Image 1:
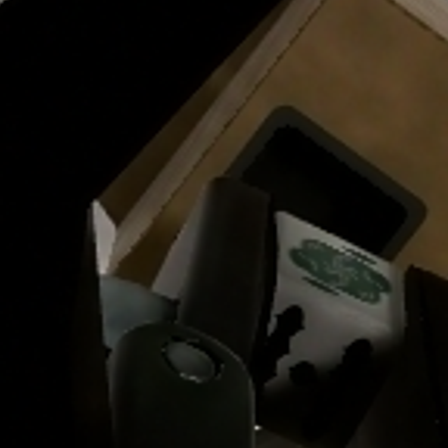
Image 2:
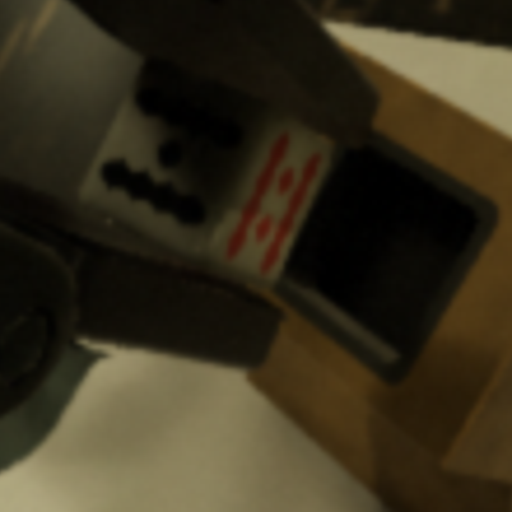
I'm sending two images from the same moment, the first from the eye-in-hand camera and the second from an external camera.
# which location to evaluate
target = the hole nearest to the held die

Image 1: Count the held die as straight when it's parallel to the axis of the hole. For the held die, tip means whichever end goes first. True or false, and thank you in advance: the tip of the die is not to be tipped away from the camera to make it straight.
False
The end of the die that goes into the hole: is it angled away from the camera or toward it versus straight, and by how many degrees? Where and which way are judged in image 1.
Toward the camera, 6°
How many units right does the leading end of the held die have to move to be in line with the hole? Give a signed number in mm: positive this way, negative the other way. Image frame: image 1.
-0.2
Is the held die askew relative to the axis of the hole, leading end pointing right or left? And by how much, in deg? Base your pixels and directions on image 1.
right, 2°
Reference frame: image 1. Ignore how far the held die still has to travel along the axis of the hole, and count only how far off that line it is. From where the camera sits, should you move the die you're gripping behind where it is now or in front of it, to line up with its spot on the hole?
Behind
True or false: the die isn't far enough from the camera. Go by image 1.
True
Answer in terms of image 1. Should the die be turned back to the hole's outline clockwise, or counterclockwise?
clockwise
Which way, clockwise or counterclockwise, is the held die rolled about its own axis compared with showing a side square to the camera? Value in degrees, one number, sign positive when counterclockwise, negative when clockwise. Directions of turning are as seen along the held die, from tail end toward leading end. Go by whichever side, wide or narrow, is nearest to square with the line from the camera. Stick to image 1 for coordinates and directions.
-28
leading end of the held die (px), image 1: (306, 295)
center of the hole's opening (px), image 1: (300, 228)
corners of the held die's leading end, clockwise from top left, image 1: (275, 203), (406, 267), (336, 384), (206, 322)
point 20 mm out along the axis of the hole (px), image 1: (303, 288)
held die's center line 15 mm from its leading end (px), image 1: (306, 367)
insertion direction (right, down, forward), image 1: [-0.03, -0.15, 0.99]
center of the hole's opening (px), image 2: (373, 245)
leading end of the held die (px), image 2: (243, 191)
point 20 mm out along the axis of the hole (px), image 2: (286, 204)
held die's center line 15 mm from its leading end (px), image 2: (173, 153)
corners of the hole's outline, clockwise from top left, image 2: (355, 135), (483, 215), (392, 367), (272, 272)
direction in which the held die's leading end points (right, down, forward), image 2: [0.48, 0.39, 0.78]
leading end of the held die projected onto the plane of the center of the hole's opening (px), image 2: (360, 245)
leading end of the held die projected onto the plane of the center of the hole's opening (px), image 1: (301, 215)
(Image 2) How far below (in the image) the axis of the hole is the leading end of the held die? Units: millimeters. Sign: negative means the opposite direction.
+0.6
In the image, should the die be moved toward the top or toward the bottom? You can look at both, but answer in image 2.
Top
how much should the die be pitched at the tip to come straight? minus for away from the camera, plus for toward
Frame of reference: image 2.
+6°
